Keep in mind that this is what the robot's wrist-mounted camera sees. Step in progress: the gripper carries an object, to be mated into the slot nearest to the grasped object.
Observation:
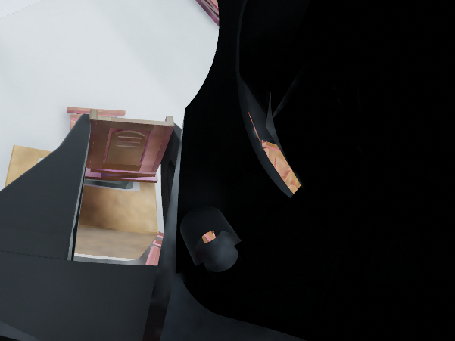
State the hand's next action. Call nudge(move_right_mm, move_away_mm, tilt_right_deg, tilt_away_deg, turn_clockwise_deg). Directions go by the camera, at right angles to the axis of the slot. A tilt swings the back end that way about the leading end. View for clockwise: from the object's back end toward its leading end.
nudge(-10.9, -2.6, 5, 0, 2)

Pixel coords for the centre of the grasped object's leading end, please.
(117, 177)

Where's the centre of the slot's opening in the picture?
(89, 175)

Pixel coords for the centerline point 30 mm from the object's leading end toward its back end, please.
(129, 129)

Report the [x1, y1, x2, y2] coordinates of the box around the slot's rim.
[42, 158, 133, 190]

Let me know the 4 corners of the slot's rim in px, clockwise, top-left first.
(45, 158), (132, 171), (133, 190), (42, 177)

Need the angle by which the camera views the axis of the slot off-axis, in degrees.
33°

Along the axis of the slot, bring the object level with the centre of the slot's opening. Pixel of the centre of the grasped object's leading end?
(116, 179)
